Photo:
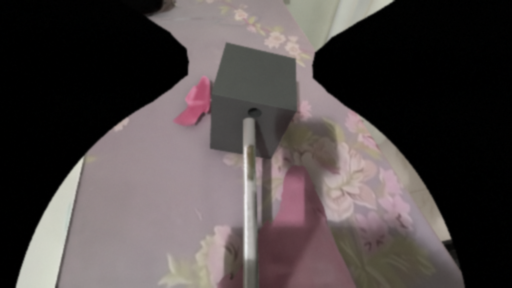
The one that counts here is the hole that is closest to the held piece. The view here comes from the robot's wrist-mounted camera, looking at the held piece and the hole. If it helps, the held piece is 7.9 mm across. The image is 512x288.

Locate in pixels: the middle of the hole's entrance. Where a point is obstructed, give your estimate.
(254, 112)
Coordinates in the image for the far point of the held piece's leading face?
(248, 123)
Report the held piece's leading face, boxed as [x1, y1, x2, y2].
[243, 117, 254, 123]
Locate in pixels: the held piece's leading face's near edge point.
(249, 117)
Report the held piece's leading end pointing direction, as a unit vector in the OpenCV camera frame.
[-0.02, -0.93, 0.38]
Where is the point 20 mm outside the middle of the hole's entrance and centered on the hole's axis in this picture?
(251, 136)
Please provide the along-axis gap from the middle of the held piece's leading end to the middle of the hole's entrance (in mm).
6 mm
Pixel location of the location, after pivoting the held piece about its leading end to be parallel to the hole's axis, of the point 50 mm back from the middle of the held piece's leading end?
(239, 189)
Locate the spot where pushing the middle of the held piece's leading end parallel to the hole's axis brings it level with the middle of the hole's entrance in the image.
(249, 114)
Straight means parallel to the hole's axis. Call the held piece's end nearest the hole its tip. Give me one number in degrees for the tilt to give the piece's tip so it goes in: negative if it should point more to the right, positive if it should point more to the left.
-7.3°
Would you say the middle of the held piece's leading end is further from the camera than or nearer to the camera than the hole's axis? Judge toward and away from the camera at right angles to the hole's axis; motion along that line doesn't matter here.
Further
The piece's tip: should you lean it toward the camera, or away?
away
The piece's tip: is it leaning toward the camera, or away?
toward
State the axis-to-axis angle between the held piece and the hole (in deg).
13.2°
